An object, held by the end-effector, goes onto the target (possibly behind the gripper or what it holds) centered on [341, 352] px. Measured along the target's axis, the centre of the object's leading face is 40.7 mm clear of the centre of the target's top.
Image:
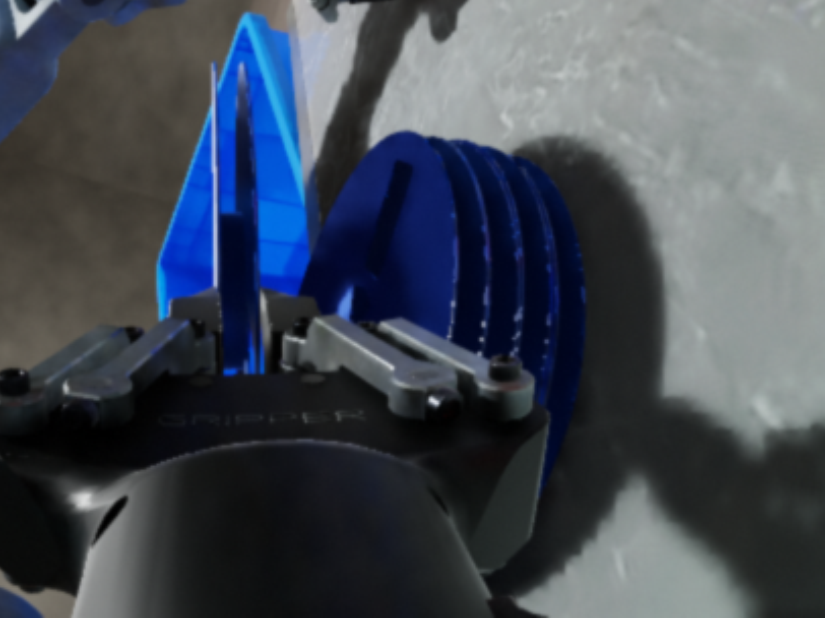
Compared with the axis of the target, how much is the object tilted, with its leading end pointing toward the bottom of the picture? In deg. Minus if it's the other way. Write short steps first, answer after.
Leading end at (245, 290)
10 mm back along its center line: (219, 291)
If it were straight, that would be at (220, 284)
The difference has a component of 6.6 px toward the bottom of the picture
At about 2.56 px/mm, that's 6.6 / 2.56 = 2.6 mm
Its rear end leans asin(2.6 / 10) = 15° that way, so its leading end points toward the top of the picture
Answer: -15
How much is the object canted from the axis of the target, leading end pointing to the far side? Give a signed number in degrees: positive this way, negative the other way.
-9
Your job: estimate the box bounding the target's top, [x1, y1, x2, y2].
[265, 130, 454, 580]
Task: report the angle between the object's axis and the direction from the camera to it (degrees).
87
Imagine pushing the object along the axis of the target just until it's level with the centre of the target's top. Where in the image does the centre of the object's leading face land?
(343, 313)
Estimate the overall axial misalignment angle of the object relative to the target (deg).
17
